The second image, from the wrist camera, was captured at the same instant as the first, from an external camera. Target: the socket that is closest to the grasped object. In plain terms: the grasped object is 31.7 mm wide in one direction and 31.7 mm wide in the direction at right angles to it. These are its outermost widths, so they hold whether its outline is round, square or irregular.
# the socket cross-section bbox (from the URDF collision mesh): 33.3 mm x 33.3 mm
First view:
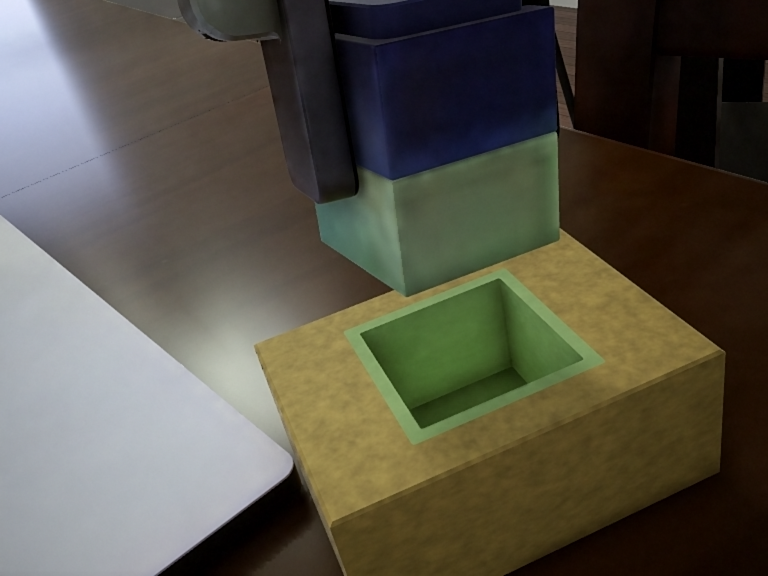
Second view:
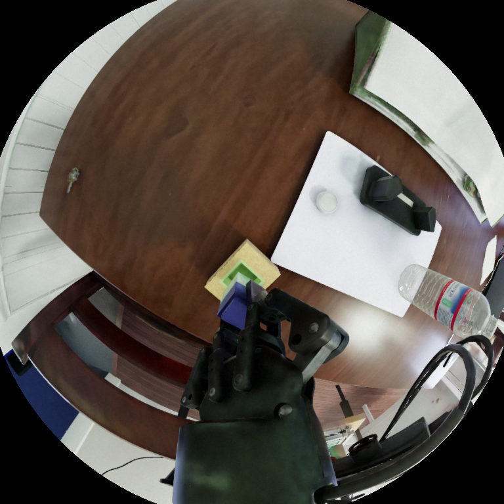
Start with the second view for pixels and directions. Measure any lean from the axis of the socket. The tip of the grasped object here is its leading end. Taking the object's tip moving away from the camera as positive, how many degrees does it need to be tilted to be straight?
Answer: 9°
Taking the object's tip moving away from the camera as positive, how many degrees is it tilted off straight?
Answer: -9°
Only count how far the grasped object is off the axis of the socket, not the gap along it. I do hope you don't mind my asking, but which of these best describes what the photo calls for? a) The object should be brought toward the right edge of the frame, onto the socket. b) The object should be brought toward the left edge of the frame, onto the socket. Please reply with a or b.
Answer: b
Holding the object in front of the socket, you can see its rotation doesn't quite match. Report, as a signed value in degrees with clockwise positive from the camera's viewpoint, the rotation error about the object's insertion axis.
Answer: -10 degrees
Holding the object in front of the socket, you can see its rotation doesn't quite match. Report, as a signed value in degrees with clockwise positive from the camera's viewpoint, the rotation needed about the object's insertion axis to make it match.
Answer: +10 degrees
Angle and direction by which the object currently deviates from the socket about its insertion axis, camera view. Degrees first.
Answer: 10° counterclockwise
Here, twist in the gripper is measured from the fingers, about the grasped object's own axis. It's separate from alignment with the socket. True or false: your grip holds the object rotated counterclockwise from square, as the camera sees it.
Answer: True
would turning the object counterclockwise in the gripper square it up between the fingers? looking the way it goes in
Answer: no
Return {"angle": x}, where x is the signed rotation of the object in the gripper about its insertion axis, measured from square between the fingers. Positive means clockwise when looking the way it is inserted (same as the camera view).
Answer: {"angle": -9}
